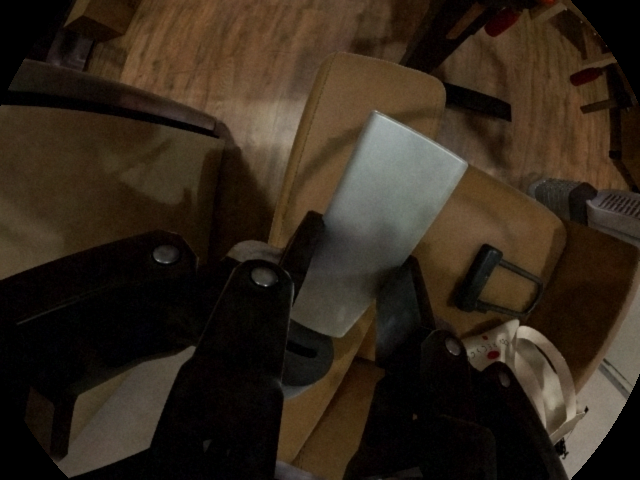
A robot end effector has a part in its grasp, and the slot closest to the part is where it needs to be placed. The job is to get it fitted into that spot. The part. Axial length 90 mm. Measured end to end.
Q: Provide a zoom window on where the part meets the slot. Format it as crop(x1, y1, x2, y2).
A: crop(180, 90, 570, 480)
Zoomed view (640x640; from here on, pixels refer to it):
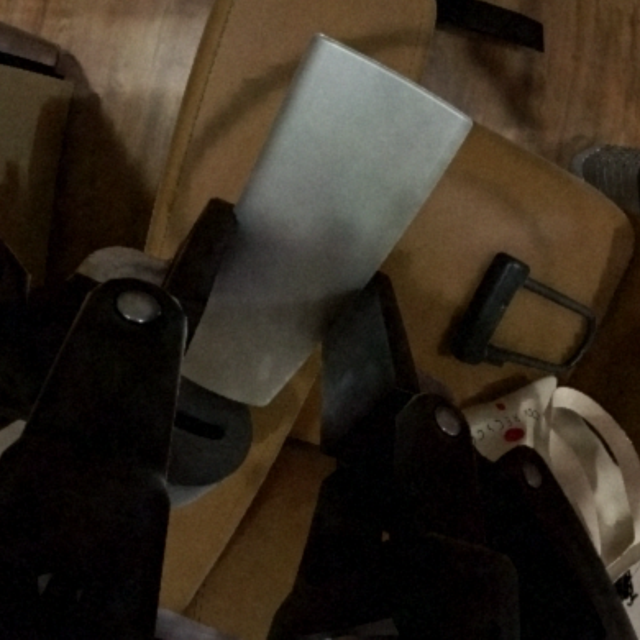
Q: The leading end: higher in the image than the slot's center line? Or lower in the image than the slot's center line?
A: lower
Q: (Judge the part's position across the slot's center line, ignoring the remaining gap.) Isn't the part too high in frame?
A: No
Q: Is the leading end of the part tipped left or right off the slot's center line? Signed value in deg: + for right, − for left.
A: +2
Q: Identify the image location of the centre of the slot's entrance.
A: [184, 415]
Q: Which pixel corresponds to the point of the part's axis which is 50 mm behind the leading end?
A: [299, 251]
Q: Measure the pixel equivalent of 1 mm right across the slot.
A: 2.8
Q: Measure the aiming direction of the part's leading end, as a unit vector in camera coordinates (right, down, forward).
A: [-0.35, 0.75, 0.56]
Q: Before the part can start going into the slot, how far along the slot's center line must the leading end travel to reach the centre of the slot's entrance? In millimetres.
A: 30.7 mm
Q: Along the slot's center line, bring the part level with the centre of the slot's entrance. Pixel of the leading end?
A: [187, 422]
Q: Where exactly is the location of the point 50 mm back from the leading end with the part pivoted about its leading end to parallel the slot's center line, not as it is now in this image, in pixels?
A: [305, 257]
